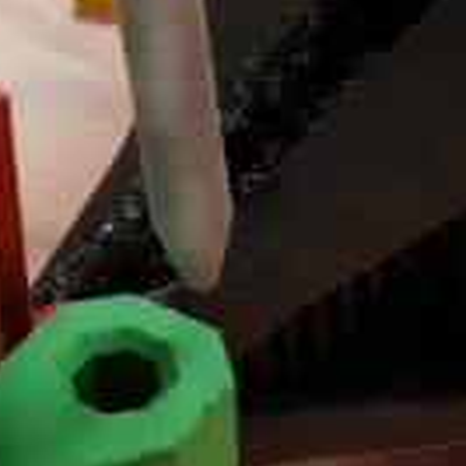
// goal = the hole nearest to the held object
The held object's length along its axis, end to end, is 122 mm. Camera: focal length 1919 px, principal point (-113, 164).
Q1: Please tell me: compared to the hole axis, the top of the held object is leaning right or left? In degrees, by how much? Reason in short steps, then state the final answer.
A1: Bottom at (202, 284)
20 mm back along its center line: (166, 53)
If it were straight, that would be at (195, 68)
The difference has a component of 26.9 px left
At about 14.39 px/mm, that's 26.9 / 14.39 = 1.9 mm
Its top leans asin(1.9 / 20) = 5° that way, so its bottom points right
So: left, 5°
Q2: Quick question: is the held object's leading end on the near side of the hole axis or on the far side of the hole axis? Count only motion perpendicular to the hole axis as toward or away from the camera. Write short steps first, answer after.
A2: Bottom at (202, 284), hole at (115, 369)
Gap along the axis ≈ 4.1 mm
Pushed straight in, it lands at (203, 324)
Its miss has a component of 41.7 px to the far side
Scale that way ≈ 8.96 px/mm
Offset = 41.7 / 8.96 = 4.7 mm
So: far side
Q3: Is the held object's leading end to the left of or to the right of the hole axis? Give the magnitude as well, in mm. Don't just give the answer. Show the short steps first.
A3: Bottom at (202, 284), hole at (115, 369)
Gap along the axis ≈ 4.1 mm
Pushed straight in, it lands at (203, 324)
Its miss has a component of 89.7 px right
Scale that way ≈ 13.19 px/mm
Offset = 89.7 / 13.19 = 6.8 mm
So: right, 6.8 mm
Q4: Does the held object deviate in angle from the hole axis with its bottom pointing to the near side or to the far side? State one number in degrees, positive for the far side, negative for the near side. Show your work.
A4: If it were straight, the held object would be seen about 49° from end-on
It's seen about 56° from end-on
Its top leans 56 - 49 = 7° to the far side, so its bottom points to the near side
So: -7
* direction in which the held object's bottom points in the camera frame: [0.20, 0.85, 0.49]
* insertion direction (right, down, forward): [0.12, 0.79, 0.60]
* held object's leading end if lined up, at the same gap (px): (113, 329)
